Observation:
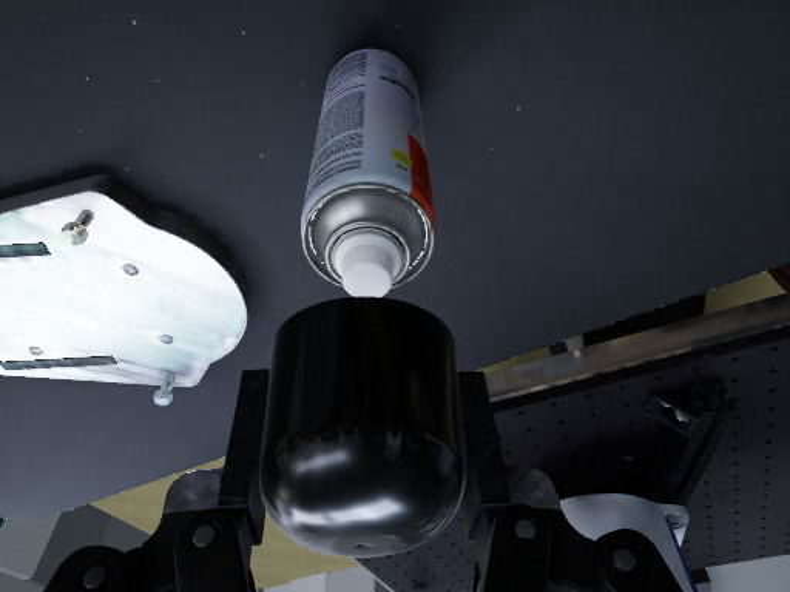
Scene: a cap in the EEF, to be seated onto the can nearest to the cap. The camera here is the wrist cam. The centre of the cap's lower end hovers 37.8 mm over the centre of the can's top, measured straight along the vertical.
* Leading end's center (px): (364, 354)
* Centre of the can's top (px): (367, 283)
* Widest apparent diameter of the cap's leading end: 184 px
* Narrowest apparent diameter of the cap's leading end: 103 px
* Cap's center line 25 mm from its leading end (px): (364, 434)
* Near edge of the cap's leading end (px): (366, 295)
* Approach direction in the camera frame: [-0.02, -0.67, 0.74]
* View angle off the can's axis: 41°
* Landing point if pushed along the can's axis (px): (366, 270)
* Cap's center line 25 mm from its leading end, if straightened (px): (362, 427)
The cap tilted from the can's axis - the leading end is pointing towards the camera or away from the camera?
Towards
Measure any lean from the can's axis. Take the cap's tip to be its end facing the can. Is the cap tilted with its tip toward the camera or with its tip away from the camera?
It's tilted 8° with its tip toward the camera.
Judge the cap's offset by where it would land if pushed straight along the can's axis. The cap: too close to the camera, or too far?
Too close
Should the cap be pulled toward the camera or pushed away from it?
pushed
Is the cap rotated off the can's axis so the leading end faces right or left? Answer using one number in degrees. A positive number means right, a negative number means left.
-1
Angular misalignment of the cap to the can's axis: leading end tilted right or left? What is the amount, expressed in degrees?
1° left
